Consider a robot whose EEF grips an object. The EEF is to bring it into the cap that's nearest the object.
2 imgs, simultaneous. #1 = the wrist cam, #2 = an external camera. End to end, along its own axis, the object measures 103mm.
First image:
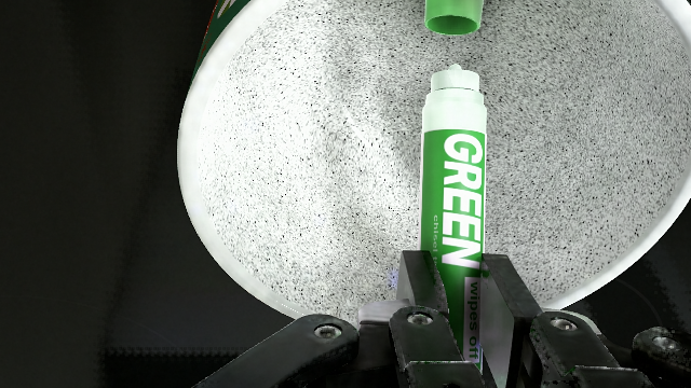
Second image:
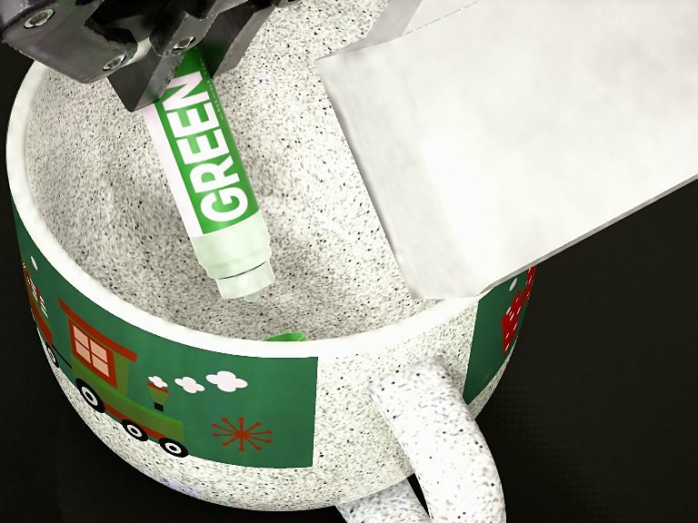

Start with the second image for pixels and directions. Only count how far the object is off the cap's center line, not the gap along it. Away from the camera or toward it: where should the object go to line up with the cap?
Away from it

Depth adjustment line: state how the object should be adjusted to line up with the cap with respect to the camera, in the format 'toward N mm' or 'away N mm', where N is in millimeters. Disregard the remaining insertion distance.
away 1.2 mm

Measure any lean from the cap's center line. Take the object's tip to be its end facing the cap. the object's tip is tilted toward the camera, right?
no

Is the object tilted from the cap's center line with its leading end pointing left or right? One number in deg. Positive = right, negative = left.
3

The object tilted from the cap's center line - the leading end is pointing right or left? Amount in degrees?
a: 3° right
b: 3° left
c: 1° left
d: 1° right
a

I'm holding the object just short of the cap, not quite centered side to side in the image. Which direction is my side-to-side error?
Leftward.

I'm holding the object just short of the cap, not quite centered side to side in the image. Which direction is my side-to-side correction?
Rightward.

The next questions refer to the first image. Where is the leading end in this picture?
[455, 64]

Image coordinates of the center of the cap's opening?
[452, 25]

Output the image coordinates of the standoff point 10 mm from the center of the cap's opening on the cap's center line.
[448, 58]

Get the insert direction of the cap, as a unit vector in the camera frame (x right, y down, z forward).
[0.11, -0.99, 0.11]

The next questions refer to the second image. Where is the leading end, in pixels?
[253, 301]

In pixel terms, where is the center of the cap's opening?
[273, 343]

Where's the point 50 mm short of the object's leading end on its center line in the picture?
[180, 105]

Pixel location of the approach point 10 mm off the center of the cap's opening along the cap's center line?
[261, 304]

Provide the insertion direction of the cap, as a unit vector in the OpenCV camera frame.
[0.29, 0.94, 0.20]

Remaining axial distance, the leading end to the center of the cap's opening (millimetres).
11.6 mm

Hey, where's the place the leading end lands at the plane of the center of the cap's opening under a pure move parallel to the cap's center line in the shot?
[268, 346]

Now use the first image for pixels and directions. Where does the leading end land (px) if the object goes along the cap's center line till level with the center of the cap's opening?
[458, 25]

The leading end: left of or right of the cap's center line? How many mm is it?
right, 1.9 mm

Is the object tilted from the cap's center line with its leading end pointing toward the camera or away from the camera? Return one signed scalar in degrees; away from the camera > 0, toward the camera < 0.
0
